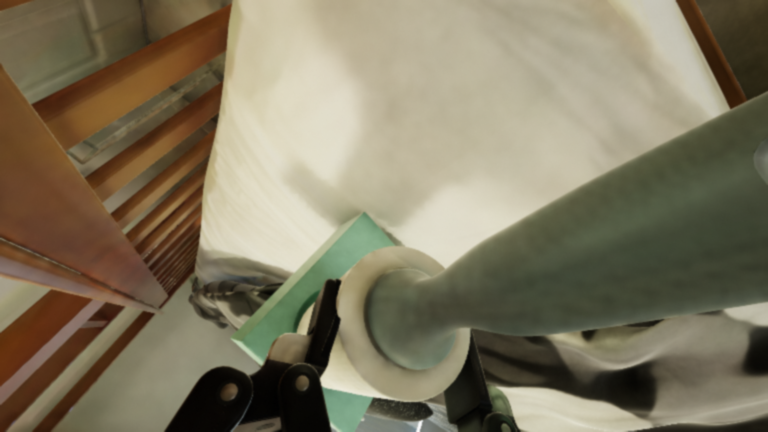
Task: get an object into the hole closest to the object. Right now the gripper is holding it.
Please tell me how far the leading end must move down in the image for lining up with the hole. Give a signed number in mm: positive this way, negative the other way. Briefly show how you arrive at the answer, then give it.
Leading end at [341, 337], hole at [336, 329]
Gap along the axis ≈ 7.9 mm
Pushed straight in, it lands at [336, 337]
Its miss has a component of 7.5 px down in the image
Scale that way ≈ 1.5 px/mm
Offset = 7.5 / 1.5 = 5.0 mm
Answer: -5.0
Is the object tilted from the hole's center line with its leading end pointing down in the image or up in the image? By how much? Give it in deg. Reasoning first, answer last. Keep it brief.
Leading end at [341, 337]
50 mm back along its center line: [367, 329]
If it were straight, that would be at [380, 342]
The difference has a component of 11.6 px up in the image
At about 1.94 px/mm, that's 11.6 / 1.94 = 6.0 mm
Its rear end leans asin(6.0 / 50) = 7° that way, so its leading end points down in the image
Answer: Down, 7 deg
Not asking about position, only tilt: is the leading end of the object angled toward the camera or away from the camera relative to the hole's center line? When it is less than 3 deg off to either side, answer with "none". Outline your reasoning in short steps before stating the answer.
If it were straight, the object would be seen about 26° from end-on
It's seen about 17° from end-on
Its rear end leans 26 - 17 = 9° toward the camera, so its leading end points away from the camera
Answer: Away
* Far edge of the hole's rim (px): [372, 333]
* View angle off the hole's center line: 25 deg
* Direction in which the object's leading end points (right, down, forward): [-0.41, 0.44, 0.80]
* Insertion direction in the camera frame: [-0.55, 0.29, 0.78]
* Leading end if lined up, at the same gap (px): [340, 330]
